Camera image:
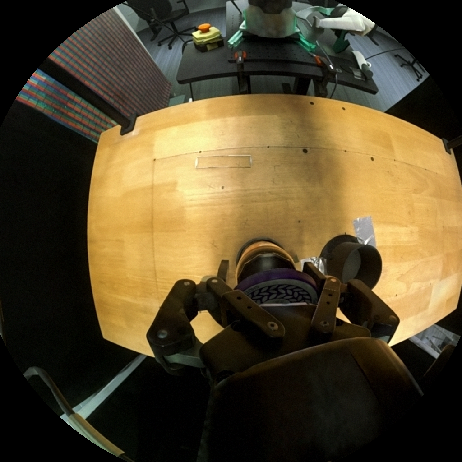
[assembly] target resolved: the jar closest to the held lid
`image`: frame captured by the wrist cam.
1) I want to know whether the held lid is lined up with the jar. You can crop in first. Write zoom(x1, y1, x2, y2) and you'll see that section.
zoom(200, 240, 340, 380)
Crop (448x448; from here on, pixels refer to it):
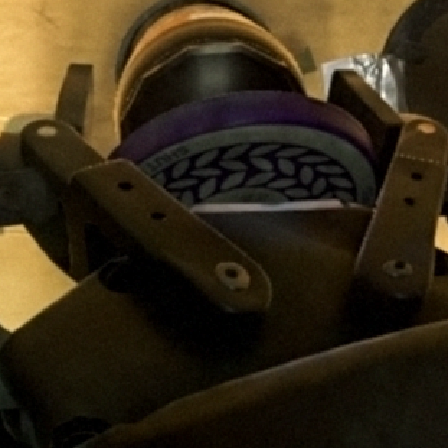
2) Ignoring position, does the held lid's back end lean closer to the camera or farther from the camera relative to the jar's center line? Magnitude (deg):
Farther, 29°
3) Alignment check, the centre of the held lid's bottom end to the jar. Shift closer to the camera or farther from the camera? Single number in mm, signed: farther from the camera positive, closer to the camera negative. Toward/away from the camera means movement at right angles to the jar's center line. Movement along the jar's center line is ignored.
-2.4
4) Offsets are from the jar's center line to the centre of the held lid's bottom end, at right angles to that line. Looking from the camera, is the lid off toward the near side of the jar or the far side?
Far side
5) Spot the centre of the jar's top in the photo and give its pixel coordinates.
(220, 144)
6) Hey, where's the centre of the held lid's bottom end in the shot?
(236, 198)
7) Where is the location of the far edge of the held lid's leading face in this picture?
(258, 266)
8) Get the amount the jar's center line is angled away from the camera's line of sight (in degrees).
17°
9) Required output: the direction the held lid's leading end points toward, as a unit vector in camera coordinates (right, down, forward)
[0.05, -0.47, 0.88]
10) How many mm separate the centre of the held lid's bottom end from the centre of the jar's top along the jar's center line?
37.5 mm
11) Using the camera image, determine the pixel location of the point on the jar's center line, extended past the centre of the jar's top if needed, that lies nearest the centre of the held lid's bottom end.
(232, 189)
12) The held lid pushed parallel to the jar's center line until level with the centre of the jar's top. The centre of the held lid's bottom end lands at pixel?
(223, 151)
